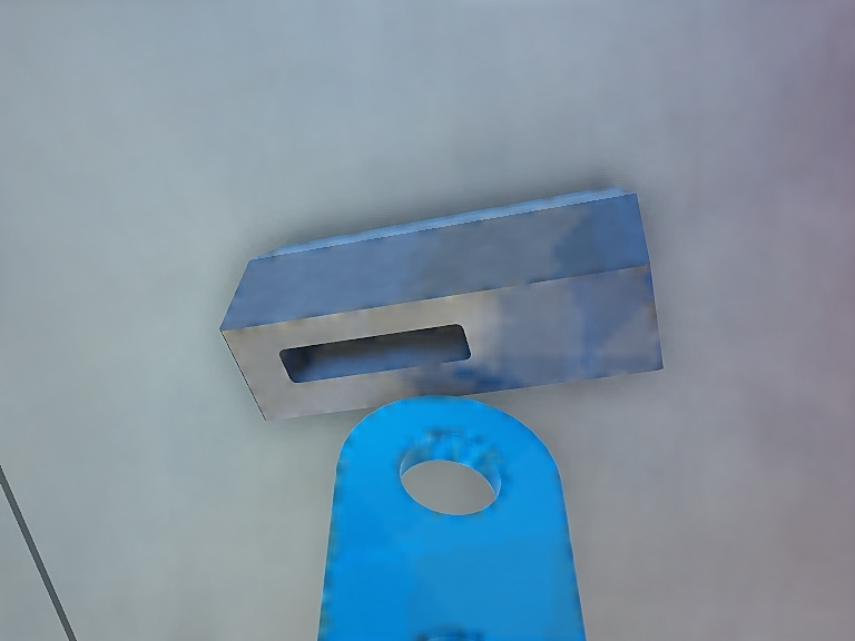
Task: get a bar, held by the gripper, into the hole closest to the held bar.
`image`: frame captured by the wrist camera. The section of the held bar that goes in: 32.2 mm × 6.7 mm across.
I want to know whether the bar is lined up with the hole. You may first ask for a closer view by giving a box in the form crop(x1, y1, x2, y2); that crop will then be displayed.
crop(280, 121, 800, 641)
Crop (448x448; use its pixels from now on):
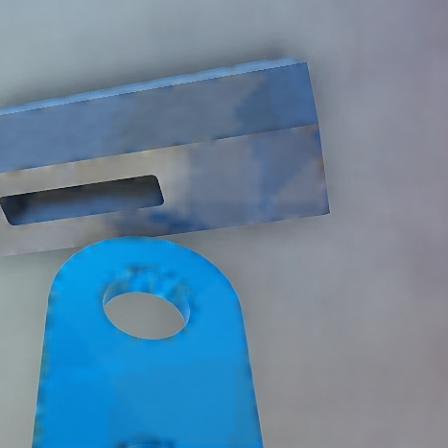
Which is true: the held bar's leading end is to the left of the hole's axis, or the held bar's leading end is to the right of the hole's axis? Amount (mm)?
14 mm right
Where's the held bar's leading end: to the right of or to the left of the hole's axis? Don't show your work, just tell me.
right
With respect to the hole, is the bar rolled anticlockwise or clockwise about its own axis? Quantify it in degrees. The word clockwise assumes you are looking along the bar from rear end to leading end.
21 deg clockwise
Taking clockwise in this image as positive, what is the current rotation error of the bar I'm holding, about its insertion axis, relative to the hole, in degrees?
+21°
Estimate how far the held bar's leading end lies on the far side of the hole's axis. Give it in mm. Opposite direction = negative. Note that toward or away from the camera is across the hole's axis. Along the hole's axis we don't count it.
2
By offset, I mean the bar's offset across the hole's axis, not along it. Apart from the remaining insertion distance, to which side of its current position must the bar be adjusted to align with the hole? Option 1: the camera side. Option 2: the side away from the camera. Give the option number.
1
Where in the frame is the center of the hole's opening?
[80, 201]
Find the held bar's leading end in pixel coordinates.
[143, 246]
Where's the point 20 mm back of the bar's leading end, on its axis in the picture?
[144, 326]
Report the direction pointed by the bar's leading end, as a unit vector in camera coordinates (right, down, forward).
[0.00, -0.62, 0.79]
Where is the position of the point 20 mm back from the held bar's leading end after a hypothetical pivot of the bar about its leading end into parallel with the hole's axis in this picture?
[135, 326]
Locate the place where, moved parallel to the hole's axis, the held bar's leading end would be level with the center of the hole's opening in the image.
[146, 217]
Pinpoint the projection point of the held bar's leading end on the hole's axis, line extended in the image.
[74, 230]
